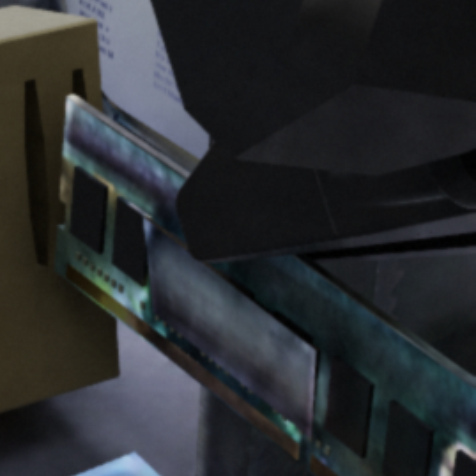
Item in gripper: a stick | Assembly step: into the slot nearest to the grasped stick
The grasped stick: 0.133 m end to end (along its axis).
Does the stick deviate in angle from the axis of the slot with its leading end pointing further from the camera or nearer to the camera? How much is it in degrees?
3 degrees further
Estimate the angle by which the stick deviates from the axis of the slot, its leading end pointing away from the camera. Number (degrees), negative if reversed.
+3
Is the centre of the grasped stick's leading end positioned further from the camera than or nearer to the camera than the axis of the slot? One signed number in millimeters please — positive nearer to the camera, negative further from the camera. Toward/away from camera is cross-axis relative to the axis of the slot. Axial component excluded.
0
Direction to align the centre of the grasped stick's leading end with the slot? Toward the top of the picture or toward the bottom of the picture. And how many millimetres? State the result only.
0 mm
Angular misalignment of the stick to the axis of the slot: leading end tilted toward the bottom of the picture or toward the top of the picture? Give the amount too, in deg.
15 degrees up
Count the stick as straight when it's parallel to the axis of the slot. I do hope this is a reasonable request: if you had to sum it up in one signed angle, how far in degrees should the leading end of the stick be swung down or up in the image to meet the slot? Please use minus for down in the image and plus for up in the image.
-15°
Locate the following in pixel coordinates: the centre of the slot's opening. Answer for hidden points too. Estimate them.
(36, 174)
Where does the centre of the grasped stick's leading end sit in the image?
(64, 183)
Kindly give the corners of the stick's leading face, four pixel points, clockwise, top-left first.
(66, 95), (74, 94), (61, 268), (53, 270)
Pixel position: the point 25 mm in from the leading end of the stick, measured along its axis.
(145, 244)
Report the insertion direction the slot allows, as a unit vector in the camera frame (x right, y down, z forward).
[-0.59, -0.16, 0.79]
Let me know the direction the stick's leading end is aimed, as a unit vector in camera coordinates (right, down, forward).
[-0.46, -0.40, 0.79]
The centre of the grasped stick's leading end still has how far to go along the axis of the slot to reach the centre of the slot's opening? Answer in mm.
7 mm
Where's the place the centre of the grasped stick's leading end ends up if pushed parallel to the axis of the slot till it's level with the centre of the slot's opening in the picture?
(37, 177)
